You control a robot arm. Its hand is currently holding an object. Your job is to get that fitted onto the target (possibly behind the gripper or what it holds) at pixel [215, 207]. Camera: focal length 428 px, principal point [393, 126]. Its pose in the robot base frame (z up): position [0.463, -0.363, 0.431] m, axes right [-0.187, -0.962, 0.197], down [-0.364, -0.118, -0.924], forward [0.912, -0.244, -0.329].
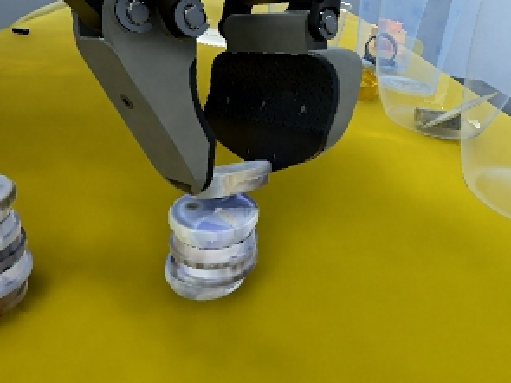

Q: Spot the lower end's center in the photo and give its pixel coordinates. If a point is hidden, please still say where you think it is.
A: [231, 188]
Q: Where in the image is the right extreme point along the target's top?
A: [259, 207]
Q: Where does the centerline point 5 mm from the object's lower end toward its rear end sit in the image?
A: [229, 173]
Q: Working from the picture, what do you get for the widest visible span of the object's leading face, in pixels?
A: 79
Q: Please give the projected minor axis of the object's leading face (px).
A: 12
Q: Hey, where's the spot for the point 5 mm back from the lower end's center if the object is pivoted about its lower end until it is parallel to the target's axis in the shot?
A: [232, 174]
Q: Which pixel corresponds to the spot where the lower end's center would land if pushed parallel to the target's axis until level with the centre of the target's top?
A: [230, 202]
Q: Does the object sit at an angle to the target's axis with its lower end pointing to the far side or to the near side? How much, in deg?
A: 21° to the near side
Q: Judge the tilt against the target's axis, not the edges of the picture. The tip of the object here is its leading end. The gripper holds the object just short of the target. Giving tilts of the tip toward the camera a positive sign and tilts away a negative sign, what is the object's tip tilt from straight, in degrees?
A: +21°
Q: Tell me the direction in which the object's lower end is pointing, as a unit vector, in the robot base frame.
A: [-0.31, -0.27, -0.91]
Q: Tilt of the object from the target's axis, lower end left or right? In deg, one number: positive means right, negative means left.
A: 13
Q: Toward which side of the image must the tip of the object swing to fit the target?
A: Left
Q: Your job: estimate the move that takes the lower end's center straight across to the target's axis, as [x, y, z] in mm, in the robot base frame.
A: [-3.8, 3.8, 0.0]
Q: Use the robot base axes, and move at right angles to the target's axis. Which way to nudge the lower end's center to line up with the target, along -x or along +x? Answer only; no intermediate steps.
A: -x
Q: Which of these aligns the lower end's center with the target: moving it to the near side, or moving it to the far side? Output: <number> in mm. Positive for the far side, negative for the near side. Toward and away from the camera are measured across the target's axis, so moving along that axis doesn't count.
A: -3
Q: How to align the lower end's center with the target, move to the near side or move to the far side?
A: near side
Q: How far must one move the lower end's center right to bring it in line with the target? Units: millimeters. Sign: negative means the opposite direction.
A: -4
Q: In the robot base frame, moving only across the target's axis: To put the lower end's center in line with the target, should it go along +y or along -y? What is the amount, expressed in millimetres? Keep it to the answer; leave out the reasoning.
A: 4 mm +y
